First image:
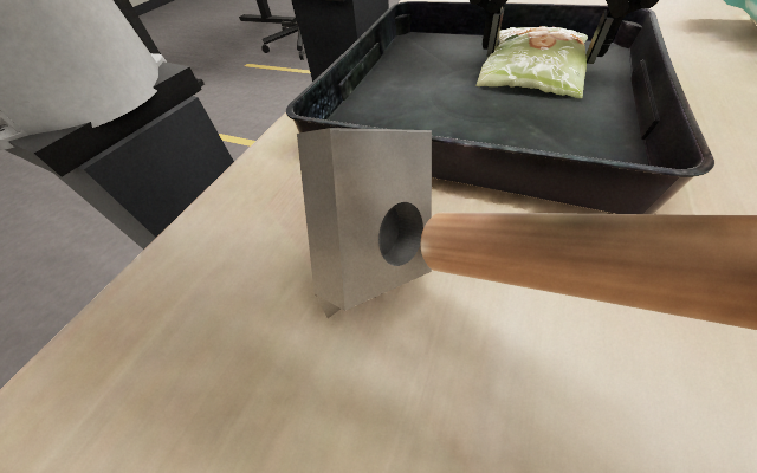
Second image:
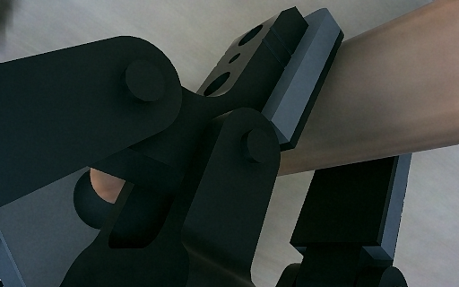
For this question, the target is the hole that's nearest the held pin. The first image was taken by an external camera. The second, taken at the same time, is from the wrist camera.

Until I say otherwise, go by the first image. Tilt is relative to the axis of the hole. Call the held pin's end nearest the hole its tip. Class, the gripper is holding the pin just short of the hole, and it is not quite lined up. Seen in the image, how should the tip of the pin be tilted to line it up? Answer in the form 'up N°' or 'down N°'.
up 5°
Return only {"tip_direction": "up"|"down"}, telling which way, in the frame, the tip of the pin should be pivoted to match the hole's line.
{"tip_direction": "up"}
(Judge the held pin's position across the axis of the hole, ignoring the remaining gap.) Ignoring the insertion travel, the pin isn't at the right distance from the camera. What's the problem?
It's too far from the camera.
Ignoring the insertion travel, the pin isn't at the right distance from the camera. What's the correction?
Bring it closer to the camera.
